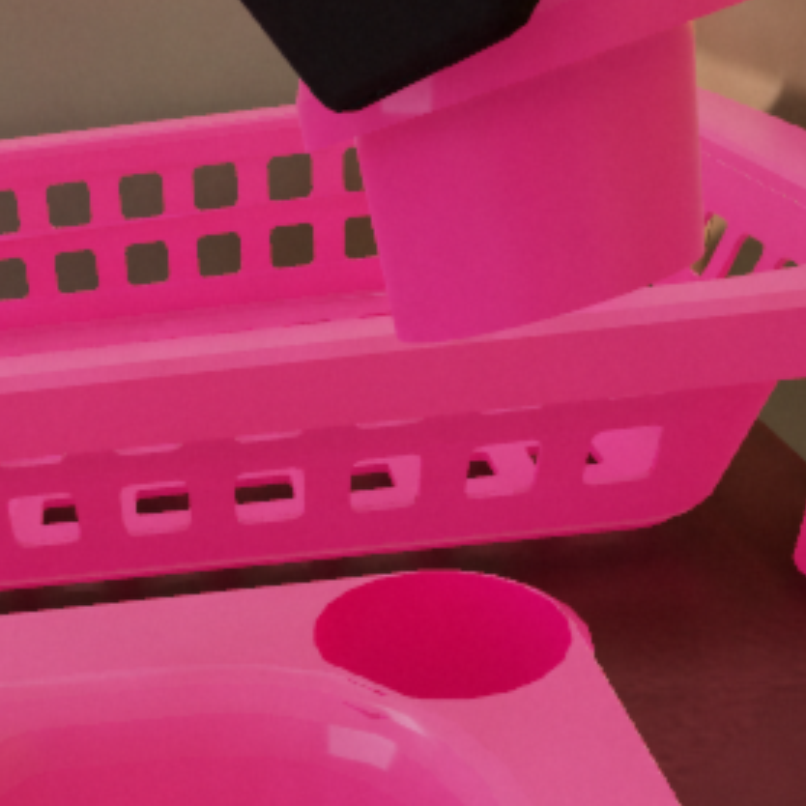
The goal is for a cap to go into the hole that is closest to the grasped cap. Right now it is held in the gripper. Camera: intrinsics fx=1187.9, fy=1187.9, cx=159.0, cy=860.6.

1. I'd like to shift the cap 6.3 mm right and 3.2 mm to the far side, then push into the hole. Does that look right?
Not yet. That move goes the wrong way. Tilt the cap's top 14° right and 8° to the near side, pivoting on its leading end. Shift the cap 6.3 mm left and 3.2 mm to the far side. Then slide it straight in.
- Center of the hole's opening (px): (438, 631)
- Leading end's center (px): (543, 293)
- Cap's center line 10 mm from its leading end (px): (523, 144)
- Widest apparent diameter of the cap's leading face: 320 px
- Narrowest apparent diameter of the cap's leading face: 46 px
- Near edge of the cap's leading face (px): (541, 320)
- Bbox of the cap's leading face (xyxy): [397, 244, 705, 343]
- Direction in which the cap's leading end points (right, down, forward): [0.29, 0.83, 0.47]
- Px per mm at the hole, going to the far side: 5.4
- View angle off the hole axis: 60°
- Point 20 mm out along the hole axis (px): (450, 421)
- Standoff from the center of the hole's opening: 30.8 mm
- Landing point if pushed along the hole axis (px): (507, 652)
